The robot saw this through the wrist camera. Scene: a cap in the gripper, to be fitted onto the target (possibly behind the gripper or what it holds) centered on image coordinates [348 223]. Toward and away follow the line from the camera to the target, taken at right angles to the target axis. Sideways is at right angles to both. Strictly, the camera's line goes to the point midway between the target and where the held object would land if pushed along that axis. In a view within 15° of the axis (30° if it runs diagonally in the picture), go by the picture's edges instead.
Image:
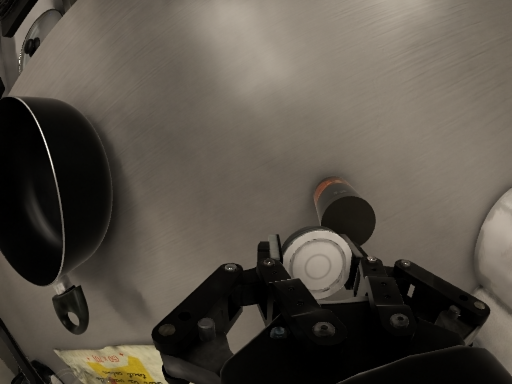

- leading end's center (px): (312, 259)
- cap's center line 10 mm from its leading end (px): (316, 265)
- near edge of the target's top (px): (341, 197)
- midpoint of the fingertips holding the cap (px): (305, 246)
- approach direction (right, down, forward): [0.16, -0.22, 0.96]
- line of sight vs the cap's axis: 24 degrees
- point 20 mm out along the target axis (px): (354, 234)
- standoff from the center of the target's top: 36 mm
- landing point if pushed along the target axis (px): (310, 235)
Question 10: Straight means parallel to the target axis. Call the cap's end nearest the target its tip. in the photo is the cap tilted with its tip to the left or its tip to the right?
left
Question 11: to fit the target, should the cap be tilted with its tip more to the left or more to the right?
right
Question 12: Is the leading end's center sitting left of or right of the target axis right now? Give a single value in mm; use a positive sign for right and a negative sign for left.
-29
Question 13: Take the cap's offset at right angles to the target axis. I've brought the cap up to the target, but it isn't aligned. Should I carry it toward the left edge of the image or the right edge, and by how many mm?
The right edge, 29 mm
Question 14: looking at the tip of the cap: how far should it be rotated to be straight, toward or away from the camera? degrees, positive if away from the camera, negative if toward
-4°
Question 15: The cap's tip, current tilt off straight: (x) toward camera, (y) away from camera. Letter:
y
